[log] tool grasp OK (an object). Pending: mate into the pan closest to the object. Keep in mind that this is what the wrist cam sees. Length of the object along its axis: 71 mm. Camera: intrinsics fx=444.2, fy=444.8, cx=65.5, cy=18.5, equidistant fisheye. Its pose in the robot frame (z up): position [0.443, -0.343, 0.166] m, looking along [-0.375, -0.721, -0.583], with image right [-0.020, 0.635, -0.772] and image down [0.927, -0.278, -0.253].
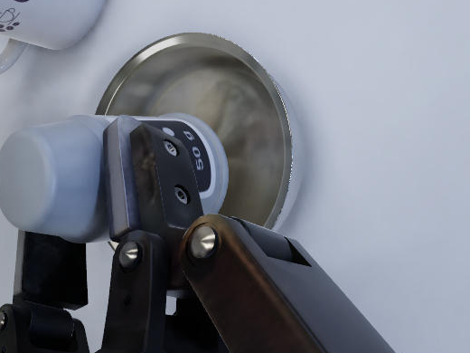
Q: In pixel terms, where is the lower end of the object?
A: [177, 174]

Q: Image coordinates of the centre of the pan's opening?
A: [172, 157]

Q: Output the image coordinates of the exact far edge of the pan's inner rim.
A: [88, 155]

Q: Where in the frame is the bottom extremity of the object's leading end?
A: [174, 234]

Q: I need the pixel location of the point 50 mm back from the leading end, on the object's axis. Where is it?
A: [75, 179]

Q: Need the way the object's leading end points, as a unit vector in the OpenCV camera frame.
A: [0.77, 0.22, 0.60]

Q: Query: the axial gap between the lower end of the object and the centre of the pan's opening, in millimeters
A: 2.8 mm

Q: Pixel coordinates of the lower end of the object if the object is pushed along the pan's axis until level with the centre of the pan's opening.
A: [181, 174]

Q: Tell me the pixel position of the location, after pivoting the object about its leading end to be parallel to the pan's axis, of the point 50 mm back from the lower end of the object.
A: [74, 172]

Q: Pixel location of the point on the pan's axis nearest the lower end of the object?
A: [168, 157]

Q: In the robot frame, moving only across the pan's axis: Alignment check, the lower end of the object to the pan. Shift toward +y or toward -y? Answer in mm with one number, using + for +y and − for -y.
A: -4.1

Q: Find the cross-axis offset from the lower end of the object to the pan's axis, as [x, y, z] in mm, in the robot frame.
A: [-6.8, -4.1, 0.0]

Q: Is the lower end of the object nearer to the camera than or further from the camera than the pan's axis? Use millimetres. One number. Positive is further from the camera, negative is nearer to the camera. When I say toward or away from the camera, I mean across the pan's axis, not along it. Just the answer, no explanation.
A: -4.7

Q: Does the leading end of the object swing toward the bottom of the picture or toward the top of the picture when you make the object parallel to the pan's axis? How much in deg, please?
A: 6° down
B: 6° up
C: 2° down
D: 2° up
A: C

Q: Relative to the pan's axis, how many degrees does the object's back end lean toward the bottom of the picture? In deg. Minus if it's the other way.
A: 2

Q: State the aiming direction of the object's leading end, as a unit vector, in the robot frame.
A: [-0.04, 0.00, -1.00]
